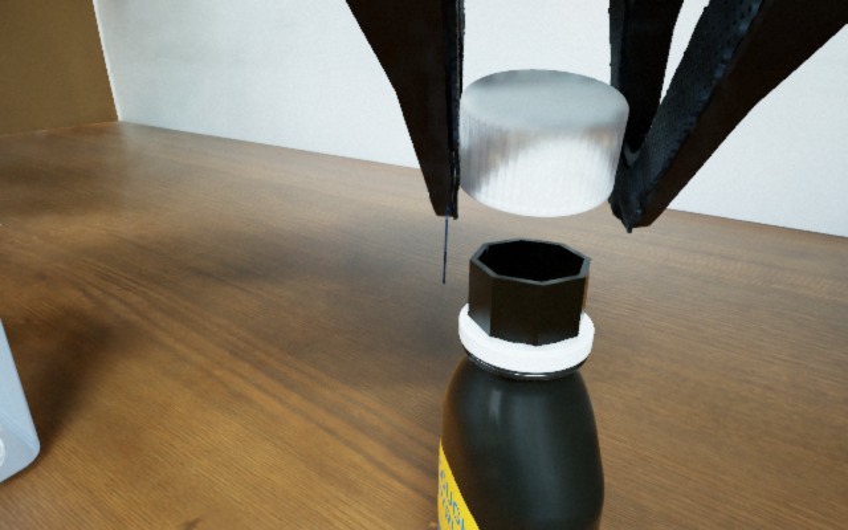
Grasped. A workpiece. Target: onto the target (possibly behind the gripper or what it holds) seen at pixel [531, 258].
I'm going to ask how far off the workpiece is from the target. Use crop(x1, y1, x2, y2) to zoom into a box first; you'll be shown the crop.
crop(390, 60, 690, 360)
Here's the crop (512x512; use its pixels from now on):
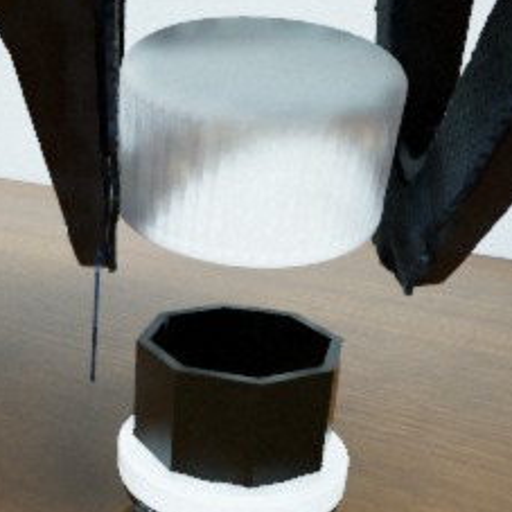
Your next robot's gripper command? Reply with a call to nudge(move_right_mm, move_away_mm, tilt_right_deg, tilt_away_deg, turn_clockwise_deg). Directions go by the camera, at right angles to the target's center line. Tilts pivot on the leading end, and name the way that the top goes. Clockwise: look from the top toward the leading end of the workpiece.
nudge(1.1, -1.4, -3, 14, 0)
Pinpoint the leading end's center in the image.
(243, 197)
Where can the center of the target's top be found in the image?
(240, 339)
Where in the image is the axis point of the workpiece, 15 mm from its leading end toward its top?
(260, 71)
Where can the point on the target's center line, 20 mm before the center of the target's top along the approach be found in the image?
(254, 176)
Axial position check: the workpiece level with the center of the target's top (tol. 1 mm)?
No
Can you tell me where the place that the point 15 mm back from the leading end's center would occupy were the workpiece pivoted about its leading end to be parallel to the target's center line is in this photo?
(254, 63)
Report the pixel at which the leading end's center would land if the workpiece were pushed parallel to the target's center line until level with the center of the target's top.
(232, 334)
